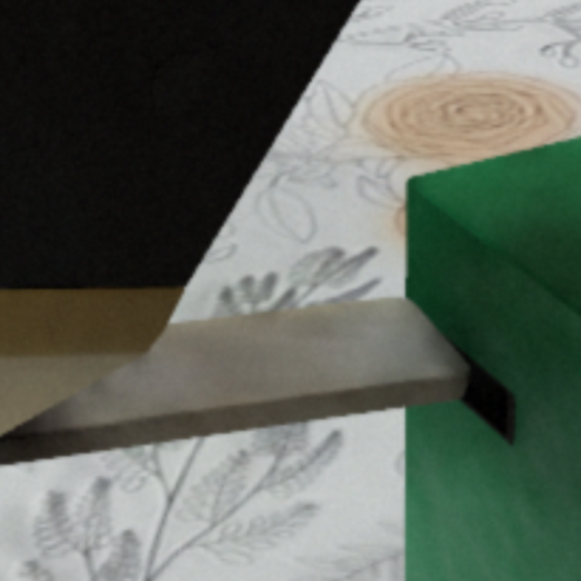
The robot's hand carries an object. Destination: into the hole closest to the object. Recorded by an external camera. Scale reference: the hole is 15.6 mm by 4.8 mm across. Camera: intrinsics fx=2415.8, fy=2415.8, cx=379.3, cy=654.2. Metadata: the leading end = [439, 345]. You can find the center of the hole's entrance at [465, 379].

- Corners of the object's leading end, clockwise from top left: [408, 292], [479, 372], [471, 398], [402, 319]
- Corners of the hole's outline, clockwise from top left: [426, 323], [508, 393], [506, 437], [425, 366]
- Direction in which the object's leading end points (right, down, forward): [0.86, -0.17, 0.48]
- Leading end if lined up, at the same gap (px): [440, 386]
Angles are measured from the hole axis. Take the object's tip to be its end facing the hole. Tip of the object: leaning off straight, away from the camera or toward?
Away
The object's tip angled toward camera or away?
away
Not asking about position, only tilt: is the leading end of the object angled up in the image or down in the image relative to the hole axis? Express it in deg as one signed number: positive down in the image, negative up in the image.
6
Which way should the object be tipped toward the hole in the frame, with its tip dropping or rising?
rising
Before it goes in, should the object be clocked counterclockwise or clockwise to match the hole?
counterclockwise
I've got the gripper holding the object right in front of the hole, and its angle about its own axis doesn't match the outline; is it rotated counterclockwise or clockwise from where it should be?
It's rotated 9° clockwise from where it should be.
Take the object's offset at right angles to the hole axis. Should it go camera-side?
No.
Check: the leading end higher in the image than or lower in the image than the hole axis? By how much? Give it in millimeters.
3.8 mm higher
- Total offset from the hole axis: 4.4 mm
